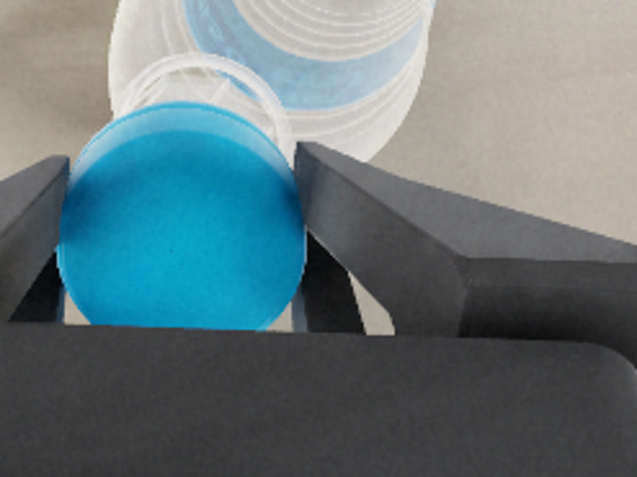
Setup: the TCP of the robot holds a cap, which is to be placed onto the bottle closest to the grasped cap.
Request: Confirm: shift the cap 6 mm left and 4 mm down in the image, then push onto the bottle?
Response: Not yet. Tilt the cap's rear end 15° left and 4° down in the image, pivoting on its leading end. Then make that move, and guide it straight on.

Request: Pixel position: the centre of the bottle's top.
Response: [180, 172]

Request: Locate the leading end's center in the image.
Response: [181, 213]

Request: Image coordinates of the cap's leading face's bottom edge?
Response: [179, 318]

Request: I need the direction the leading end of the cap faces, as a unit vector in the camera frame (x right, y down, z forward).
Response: [0.03, -0.37, 0.93]

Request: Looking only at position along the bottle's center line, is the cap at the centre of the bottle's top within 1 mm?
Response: no

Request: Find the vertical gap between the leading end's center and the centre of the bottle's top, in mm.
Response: 22

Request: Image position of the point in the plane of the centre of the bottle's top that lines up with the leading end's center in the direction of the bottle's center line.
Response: [217, 154]
